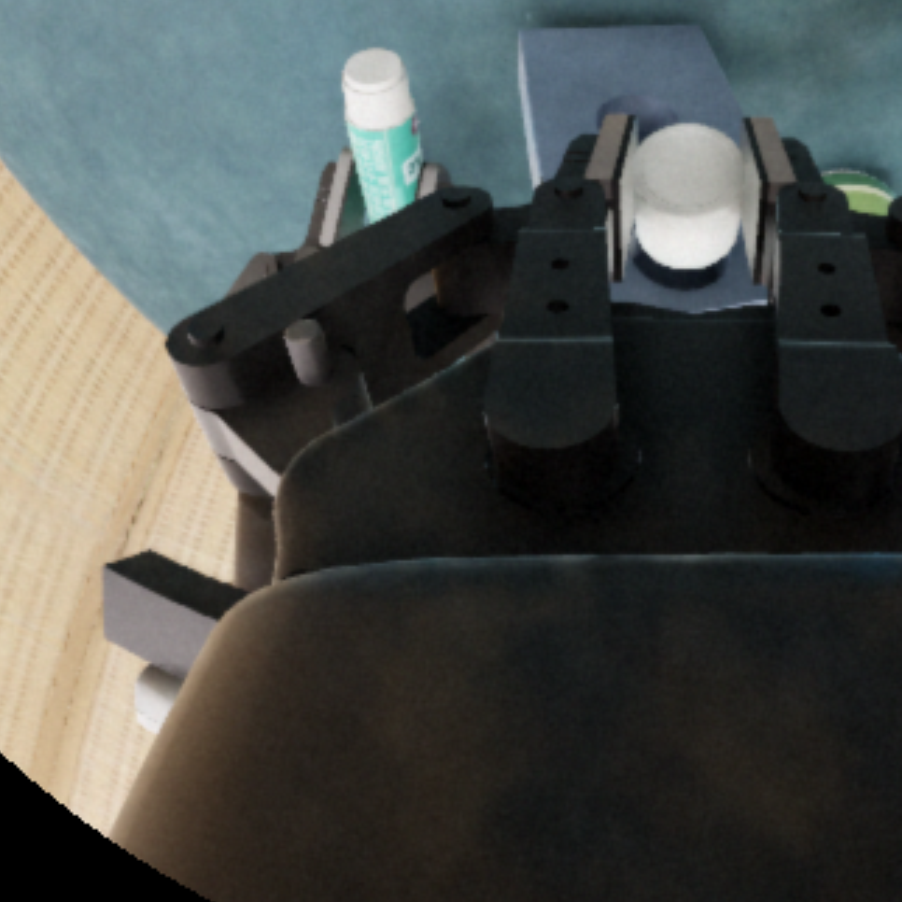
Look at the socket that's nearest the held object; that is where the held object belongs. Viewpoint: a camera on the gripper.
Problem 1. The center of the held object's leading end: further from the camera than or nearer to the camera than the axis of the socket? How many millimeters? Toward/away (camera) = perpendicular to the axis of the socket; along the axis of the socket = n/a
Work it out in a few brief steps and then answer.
Leading end at [687, 224], socket at [680, 249]
Gap along the axis ≈ 9.4 mm
Pushed straight in, it lands at [681, 247]
Its miss has a component of 1.8 px further from the camera
Scale that way ≈ 3.01 px/mm
Offset = 1.8 / 3.01 = 0.6 mm
Final answer: further, 0.6 mm
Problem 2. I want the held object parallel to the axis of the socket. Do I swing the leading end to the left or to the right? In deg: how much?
left, 6 deg
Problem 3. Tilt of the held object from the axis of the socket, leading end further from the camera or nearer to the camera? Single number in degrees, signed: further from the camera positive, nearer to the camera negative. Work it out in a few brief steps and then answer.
Leading end at [687, 224]
20 mm back along its center line: [688, 179]
If it were straight, that would be at [700, 167]
The difference has a component of 13.2 px nearer to the camera
At about 3.12 px/mm, that's 13.2 / 3.12 = 4.2 mm
Its rear end leans asin(4.2 / 20) = 12° that way, so its leading end points further from the camera
Final answer: 12
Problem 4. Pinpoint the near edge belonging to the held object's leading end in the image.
[677, 268]
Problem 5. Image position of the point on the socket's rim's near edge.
[670, 288]
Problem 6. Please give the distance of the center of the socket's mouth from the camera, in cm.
17.5 cm
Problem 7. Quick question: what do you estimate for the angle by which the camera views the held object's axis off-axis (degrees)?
30 deg
